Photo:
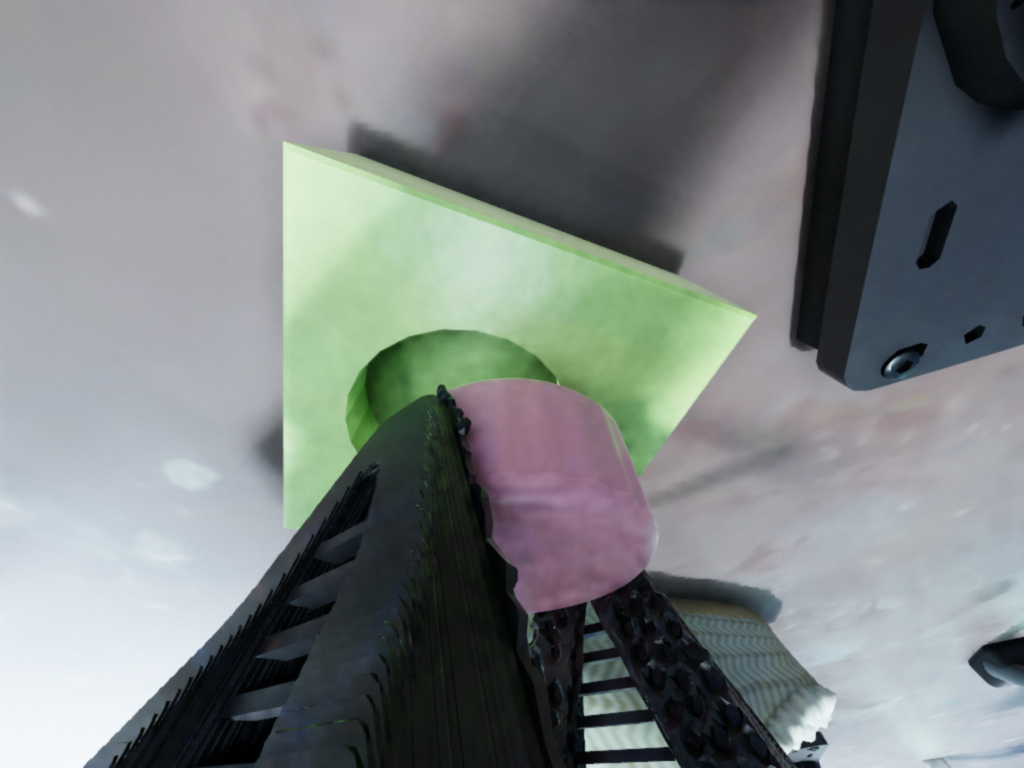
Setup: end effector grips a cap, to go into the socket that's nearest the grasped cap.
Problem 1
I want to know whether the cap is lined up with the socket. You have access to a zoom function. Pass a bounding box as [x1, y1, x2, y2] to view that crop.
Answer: [190, 0, 780, 590]
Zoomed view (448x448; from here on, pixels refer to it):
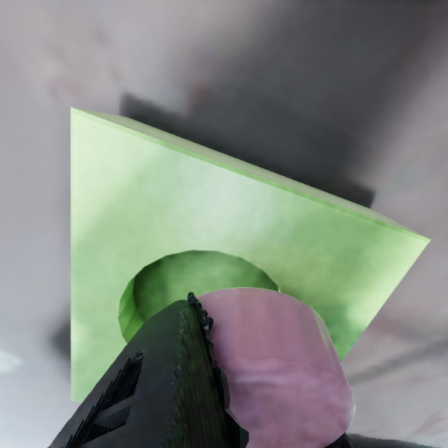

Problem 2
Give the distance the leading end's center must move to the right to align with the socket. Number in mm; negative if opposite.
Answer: -11.2

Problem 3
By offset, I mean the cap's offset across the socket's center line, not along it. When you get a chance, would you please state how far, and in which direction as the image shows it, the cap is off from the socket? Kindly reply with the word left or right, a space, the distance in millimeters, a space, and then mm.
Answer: right 11.2 mm

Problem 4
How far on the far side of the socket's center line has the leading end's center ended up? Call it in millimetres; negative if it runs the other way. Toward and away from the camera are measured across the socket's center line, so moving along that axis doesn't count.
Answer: 2.0

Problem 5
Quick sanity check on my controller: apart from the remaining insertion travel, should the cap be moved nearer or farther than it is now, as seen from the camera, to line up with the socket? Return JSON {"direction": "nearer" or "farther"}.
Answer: {"direction": "nearer"}

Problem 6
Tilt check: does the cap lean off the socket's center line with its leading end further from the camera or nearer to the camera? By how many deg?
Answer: 10° nearer

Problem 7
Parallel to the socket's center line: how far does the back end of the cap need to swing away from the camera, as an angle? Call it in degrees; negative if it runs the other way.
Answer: -10

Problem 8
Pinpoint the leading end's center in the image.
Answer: (240,348)

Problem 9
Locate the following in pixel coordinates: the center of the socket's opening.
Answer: (205,327)

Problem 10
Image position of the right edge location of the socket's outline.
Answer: (287,326)

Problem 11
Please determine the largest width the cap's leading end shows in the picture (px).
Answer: 170

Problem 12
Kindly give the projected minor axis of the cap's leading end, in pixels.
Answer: 106

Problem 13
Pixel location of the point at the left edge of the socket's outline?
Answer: (119,328)

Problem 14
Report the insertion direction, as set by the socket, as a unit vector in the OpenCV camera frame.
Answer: [-0.07, -0.52, 0.85]

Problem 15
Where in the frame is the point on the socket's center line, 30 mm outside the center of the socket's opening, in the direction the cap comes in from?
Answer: (198,410)

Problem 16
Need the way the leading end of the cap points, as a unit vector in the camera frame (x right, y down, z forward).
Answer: [-0.05, -0.66, 0.75]

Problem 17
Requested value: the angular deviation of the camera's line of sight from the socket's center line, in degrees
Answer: 40

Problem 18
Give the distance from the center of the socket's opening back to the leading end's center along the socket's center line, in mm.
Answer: 7.7

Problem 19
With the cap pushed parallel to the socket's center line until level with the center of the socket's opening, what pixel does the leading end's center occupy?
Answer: (239,331)

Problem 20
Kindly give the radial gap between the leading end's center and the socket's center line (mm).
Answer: 11.4
